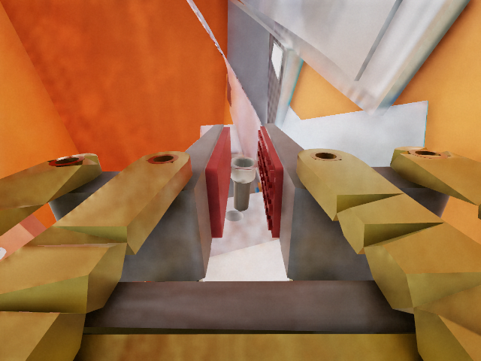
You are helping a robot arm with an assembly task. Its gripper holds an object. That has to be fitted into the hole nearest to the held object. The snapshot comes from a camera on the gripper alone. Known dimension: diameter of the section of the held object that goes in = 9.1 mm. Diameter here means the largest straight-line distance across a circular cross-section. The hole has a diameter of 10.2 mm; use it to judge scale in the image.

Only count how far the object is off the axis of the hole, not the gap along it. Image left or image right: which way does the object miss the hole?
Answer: Image right
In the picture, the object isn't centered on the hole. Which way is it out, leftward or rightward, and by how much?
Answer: Rightward, 3.7 mm
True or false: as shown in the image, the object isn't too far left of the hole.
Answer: True
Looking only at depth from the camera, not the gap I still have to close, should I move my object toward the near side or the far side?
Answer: Toward the near side.
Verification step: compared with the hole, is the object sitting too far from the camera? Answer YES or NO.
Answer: YES
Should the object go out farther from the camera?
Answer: No
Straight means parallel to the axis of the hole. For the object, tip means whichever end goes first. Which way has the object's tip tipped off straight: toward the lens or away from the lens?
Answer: Away from the lens, by 3°.
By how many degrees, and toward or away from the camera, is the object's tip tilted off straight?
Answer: 3 degrees, away from the camera.
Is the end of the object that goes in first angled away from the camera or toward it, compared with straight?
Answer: away
